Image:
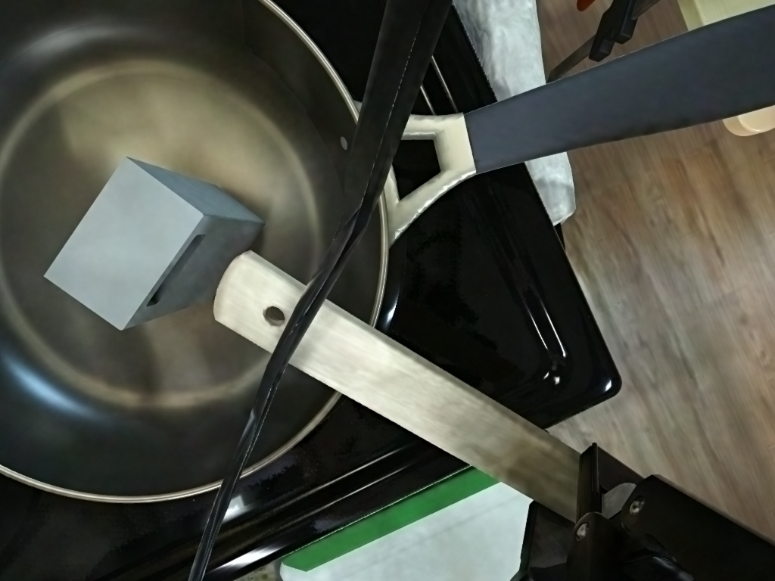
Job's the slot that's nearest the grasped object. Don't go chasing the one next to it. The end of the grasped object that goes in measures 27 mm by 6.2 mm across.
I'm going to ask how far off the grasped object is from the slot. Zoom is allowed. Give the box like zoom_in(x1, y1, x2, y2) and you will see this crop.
zoom_in(90, 181, 490, 581)
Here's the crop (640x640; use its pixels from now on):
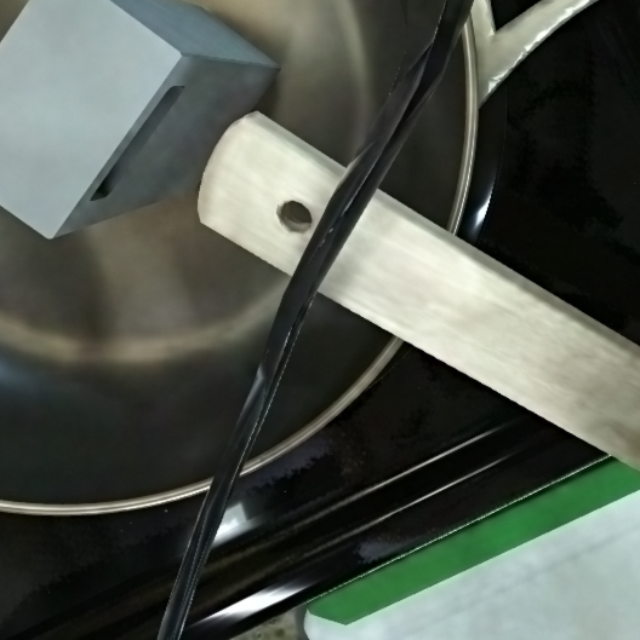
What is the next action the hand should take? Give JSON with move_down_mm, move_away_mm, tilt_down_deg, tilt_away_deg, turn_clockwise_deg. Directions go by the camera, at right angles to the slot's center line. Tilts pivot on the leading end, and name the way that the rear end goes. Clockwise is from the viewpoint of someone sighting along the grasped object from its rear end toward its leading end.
{"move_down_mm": 6.4, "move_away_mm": 0.0, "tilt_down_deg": 5, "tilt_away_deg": 5, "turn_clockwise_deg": 17}
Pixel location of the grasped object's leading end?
(213, 158)
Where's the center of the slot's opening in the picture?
(137, 143)
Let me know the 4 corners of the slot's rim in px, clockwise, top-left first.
(170, 85), (186, 85), (107, 196), (87, 202)
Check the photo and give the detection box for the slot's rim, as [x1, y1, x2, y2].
[87, 85, 186, 202]
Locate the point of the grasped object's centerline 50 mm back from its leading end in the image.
(422, 282)
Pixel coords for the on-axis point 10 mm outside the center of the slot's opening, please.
(178, 172)
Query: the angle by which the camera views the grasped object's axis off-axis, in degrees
73 deg
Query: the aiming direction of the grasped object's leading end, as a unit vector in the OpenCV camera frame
[-0.86, -0.51, -0.01]
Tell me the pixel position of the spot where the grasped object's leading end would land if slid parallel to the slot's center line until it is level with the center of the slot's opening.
(159, 118)
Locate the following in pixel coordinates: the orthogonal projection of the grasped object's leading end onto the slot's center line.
(192, 182)
